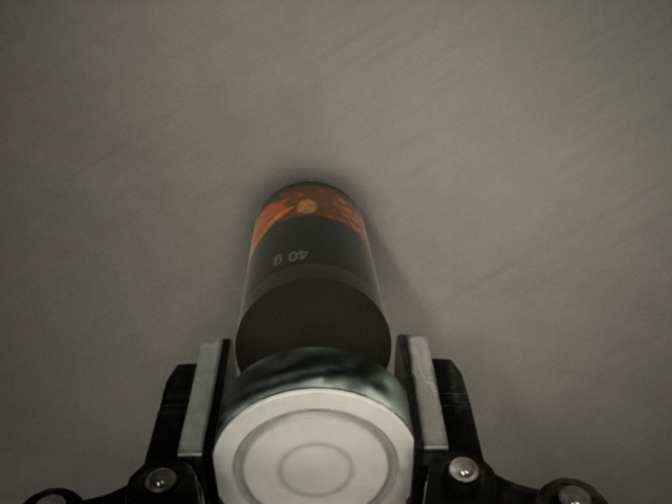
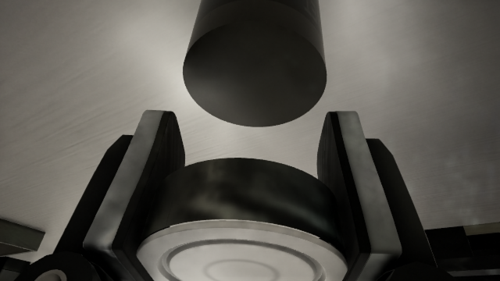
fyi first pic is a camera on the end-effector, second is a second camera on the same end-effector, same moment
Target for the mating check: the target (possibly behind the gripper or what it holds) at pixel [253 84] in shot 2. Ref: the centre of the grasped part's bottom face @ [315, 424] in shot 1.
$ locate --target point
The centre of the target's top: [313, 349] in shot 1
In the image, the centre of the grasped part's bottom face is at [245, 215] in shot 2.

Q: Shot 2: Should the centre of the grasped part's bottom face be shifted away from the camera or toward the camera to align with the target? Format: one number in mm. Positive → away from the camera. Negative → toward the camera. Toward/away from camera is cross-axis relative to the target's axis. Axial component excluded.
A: -3.5
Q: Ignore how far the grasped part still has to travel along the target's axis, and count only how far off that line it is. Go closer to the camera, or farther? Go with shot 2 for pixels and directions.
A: Closer.
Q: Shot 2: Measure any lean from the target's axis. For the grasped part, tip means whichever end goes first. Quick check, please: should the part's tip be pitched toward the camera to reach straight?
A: Yes
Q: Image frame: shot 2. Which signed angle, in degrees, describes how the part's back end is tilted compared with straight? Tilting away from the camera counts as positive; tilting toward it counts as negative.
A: -8°
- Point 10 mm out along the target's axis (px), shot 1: [314, 369]
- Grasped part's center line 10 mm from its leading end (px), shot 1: [315, 460]
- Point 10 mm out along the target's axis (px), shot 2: [251, 111]
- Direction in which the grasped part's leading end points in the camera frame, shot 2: [0.06, -0.73, 0.68]
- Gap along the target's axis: 37.3 mm
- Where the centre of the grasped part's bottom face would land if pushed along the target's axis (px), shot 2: [254, 93]
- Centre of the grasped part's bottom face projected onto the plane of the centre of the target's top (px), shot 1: [312, 337]
